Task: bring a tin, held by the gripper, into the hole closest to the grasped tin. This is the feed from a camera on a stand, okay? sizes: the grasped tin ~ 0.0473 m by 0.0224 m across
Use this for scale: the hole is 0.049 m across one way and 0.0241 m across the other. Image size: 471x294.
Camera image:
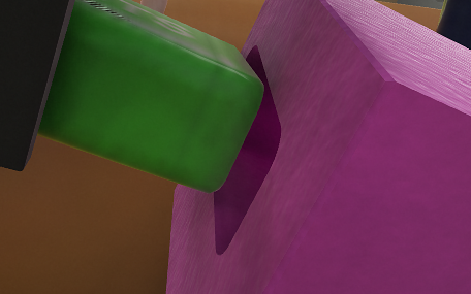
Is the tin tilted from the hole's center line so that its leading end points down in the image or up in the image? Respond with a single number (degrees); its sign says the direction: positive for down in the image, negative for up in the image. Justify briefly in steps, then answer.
Leading end at [229, 111]
30 mm back along its center line: [82, 53]
If it were straight, that would be at [82, 54]
The difference has a component of 2.0 px up in the image
At about 5.29 px/mm, that's 2.0 / 5.29 = 0.4 mm
Its back end leans asin(0.4 / 30) = 1° that way, so its leading end points down in the image
=> 1
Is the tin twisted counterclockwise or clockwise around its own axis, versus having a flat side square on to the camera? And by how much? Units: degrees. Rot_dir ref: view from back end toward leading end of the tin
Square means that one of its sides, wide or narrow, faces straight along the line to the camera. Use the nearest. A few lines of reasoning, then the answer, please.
Across its leading end, its midline runs from [207, 158] to [251, 62]
Square to the camera, that would run from [208, 161] to [249, 61]
So it's rolled about 12° clockwise
=> 12° clockwise
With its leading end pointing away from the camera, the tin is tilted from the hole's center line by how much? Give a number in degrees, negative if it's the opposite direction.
-1
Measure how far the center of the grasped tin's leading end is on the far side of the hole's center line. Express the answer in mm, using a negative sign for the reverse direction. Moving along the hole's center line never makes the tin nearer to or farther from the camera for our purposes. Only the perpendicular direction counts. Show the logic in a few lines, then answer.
Leading end at [229, 111], hole at [239, 134]
Gap along the axis ≈ 0.7 mm
Pushed straight in, it lands at [232, 112]
Its miss has a component of 14.1 px farther from the camera
Scale that way ≈ 1.13 px/mm
Offset = 14.1 / 1.13 = 12.5 mm
=> 12.5
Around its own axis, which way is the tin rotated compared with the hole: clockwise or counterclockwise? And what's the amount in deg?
10° counterclockwise
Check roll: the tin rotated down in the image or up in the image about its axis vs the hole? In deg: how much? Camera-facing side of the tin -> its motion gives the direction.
10° up
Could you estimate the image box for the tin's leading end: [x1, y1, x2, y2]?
[202, 49, 266, 196]
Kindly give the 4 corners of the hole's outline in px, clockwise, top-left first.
[255, 38], [285, 140], [216, 269], [211, 130]
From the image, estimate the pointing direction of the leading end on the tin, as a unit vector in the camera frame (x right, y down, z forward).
[0.87, 0.36, 0.34]
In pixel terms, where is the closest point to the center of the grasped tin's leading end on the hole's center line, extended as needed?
[235, 132]
